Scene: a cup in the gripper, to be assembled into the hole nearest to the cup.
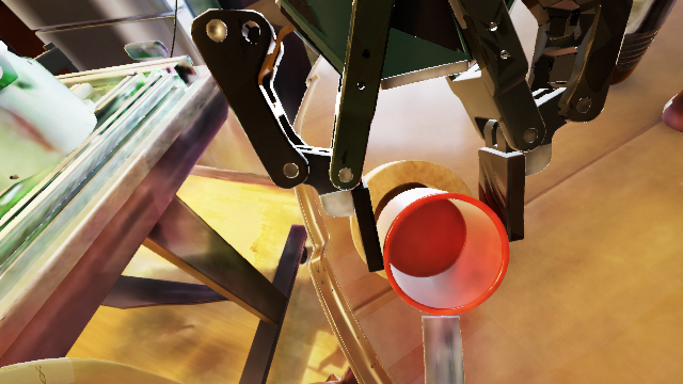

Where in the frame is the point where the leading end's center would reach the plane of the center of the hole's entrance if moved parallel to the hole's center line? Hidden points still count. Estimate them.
(411, 225)
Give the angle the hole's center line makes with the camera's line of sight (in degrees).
17.8°
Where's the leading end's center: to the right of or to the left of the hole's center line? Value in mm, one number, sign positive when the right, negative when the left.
-1.9
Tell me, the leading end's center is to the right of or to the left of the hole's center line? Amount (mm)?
Left, 1.9 mm
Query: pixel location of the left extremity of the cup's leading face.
(375, 234)
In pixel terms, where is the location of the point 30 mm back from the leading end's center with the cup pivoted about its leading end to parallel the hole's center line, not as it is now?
(441, 250)
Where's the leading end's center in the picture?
(421, 234)
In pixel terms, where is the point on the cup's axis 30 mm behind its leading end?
(442, 251)
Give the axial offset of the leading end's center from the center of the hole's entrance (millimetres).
23.4 mm
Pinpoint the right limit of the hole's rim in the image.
(455, 223)
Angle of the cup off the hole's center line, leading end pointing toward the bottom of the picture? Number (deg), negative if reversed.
-0.8
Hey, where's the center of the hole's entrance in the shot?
(414, 223)
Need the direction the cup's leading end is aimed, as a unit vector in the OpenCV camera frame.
[0.00, -0.10, 1.00]
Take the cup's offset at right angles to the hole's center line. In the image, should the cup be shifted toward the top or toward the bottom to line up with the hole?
Toward the top
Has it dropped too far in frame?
Yes
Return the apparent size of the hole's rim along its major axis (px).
83 px
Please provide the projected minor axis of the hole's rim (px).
80 px
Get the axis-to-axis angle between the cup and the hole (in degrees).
1.0°
